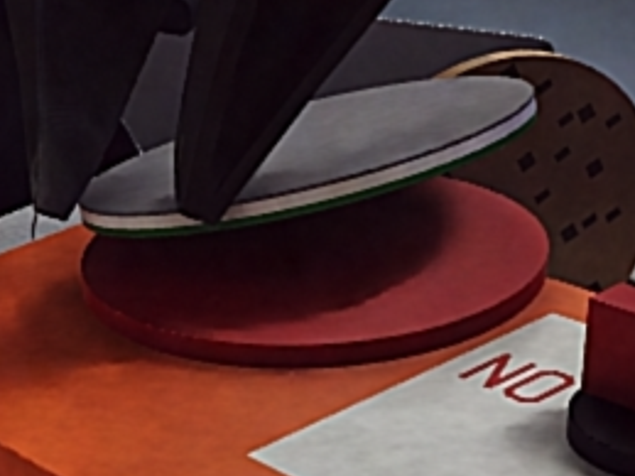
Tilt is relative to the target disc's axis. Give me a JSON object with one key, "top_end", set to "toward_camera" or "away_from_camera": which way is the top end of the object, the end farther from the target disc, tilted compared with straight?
{"top_end": "away_from_camera"}
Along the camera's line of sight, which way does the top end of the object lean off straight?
Away from the camera
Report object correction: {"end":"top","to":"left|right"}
{"end":"top","to":"right"}
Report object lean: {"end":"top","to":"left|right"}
{"end":"top","to":"left"}
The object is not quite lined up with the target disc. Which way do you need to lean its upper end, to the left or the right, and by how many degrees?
To the right, 10°
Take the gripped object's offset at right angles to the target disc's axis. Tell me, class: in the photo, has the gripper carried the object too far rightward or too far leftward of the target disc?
It has carried it too far leftward.
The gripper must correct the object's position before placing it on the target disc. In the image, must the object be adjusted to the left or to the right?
To the right
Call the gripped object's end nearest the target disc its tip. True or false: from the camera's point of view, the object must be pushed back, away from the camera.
False
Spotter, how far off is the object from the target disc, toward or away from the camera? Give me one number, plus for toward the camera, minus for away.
-15.7 mm
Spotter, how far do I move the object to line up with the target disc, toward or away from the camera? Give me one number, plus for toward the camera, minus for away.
+15.7 mm
